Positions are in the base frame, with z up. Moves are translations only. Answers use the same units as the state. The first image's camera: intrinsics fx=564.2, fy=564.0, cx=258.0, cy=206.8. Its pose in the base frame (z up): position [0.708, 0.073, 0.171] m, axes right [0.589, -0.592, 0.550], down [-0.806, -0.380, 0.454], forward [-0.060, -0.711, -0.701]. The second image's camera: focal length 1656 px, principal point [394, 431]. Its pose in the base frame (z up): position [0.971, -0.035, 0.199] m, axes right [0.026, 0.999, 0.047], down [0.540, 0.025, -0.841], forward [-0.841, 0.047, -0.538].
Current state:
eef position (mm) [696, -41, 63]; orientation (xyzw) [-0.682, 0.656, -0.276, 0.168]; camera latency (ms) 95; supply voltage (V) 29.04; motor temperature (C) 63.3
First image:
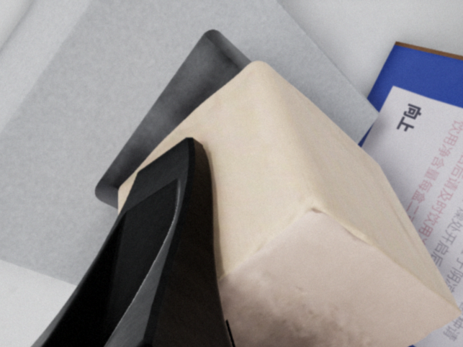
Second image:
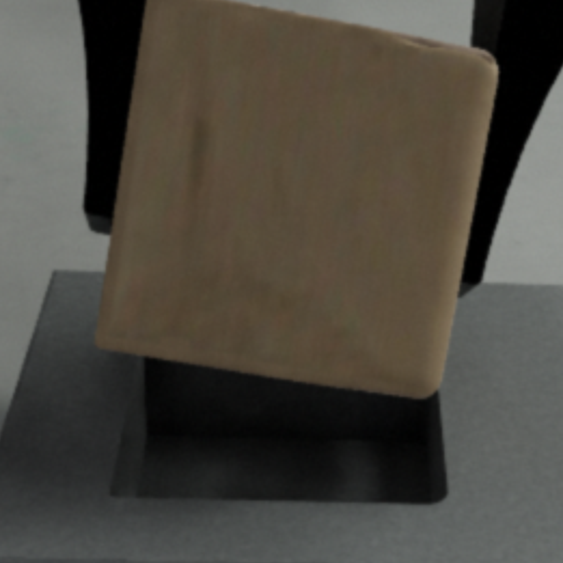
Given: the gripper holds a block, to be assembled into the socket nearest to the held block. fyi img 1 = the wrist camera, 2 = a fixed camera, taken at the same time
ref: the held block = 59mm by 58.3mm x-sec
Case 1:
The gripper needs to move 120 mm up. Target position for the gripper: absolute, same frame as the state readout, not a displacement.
[696, -41, 183]
